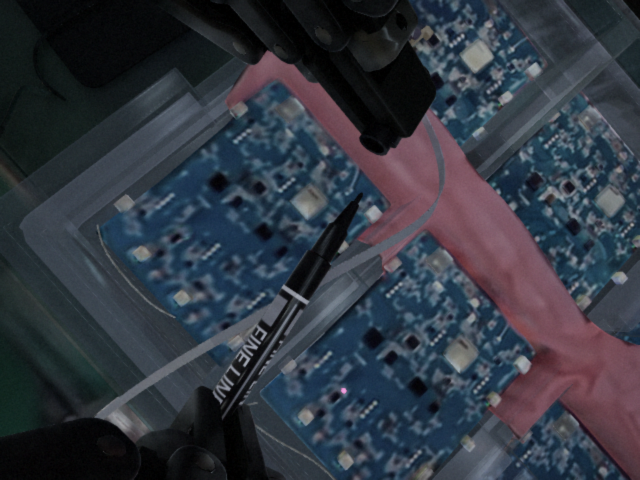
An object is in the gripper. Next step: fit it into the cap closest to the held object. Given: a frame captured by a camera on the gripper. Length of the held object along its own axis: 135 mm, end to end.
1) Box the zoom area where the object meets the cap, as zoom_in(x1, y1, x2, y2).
zoom_in(260, 110, 460, 310)
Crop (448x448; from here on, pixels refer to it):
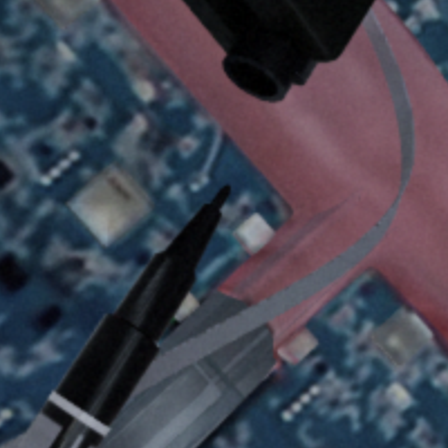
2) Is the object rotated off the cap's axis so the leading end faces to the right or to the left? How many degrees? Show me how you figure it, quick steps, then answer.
Leading end at (229, 185)
30 mm back along its center line: (119, 351)
If it were straight, that would be at (121, 352)
The difference has a component of 2.2 px to the left
At about 6.87 px/mm, that's 2.2 / 6.87 = 0.3 mm
Its rear end leans asin(0.3 / 30) = 1° that way, so its leading end points to the right
=> right, 1°
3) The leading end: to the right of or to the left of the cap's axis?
right
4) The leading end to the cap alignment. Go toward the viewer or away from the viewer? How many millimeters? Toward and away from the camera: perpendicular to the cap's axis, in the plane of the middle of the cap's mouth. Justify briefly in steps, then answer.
Leading end at (229, 185), cap at (253, 78)
Gap along the axis ≈ 15.6 mm
Pushed straight in, it lands at (281, 103)
Its miss has a component of 5.5 px away from the viewer
Scale that way ≈ 2.89 px/mm
Offset = 5.5 / 2.89 = 1.9 mm
=> toward, 1.9 mm
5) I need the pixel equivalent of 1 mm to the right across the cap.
6.6
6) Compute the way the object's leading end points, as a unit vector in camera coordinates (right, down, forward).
[0.55, -0.82, 0.14]
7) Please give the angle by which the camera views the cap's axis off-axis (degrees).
65°
